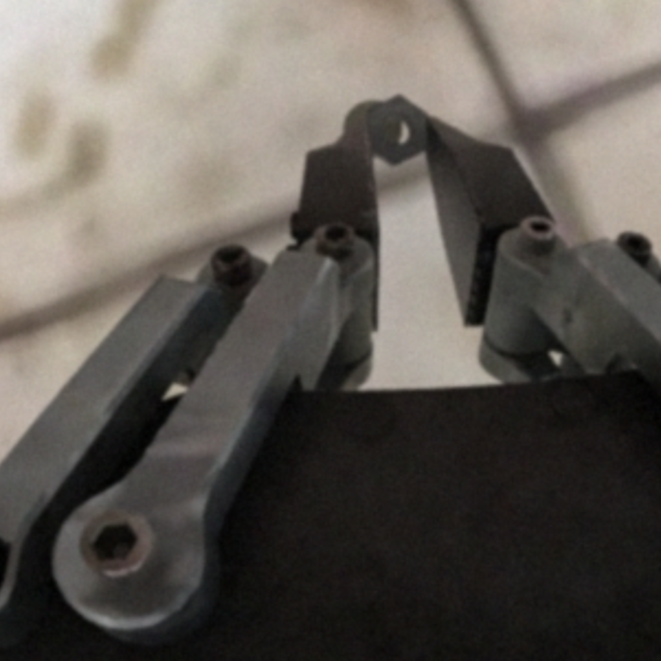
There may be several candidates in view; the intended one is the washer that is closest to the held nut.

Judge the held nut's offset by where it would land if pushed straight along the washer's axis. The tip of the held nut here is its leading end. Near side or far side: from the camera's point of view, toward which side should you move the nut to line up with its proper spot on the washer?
Far side
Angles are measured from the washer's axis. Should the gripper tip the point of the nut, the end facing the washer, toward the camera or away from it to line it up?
Toward the camera
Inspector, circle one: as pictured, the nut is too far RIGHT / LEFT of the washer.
Right
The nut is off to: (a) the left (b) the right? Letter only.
b
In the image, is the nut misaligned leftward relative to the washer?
No
